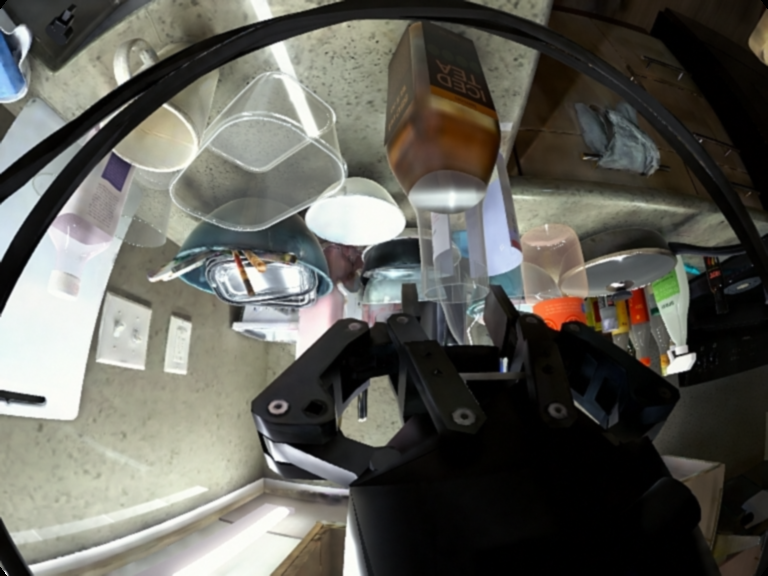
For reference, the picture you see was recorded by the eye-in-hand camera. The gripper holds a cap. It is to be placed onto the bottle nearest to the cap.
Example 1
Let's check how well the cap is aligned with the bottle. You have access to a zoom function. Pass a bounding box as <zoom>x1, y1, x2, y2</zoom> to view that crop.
<zoom>380, 250, 530, 400</zoom>
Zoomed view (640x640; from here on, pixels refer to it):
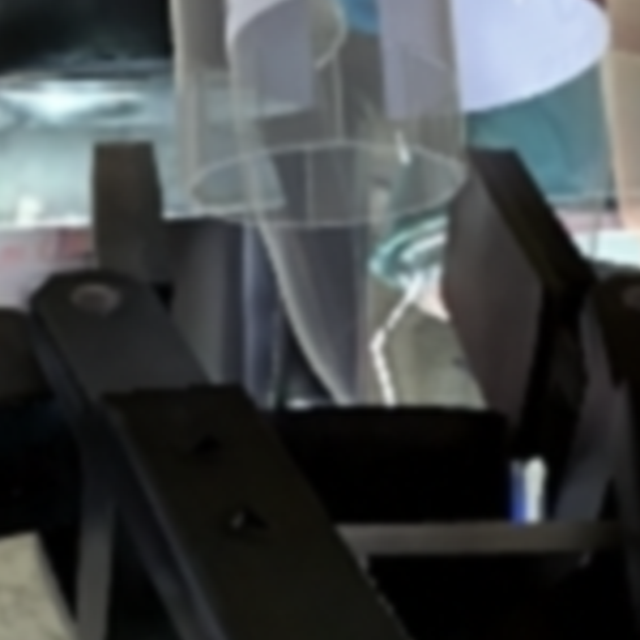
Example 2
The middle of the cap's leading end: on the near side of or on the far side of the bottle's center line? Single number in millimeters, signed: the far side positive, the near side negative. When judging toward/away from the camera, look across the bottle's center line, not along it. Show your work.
Leading end at (326, 424), bottle at (324, 188)
Gap along the axis ≈ 29.2 mm
Pushed straight on, it lands at (316, 170)
Its miss has a component of 18.2 px to the near side
Scale that way ≈ 2.46 px/mm
Offset = 18.2 / 2.46 = 7.4 mm
Answer: -7.4
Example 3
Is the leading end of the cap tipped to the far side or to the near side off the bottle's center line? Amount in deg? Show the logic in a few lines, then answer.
If it were straight, the cap would be seen about 83° from end-on
It's seen about 85° from end-on
Its tail end leans 85 - 83 = 2° to the far side, so its leading end points to the near side
Answer: Near side, 2°
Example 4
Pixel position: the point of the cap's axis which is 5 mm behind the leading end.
(327, 469)
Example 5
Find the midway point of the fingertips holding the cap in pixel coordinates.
(298, 217)
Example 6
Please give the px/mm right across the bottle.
8.3
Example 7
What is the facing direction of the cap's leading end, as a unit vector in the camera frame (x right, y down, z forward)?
[0.03, -0.96, 0.28]
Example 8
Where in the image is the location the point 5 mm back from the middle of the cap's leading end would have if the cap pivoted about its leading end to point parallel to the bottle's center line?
(327, 469)
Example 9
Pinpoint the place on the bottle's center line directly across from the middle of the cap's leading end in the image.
(334, 431)
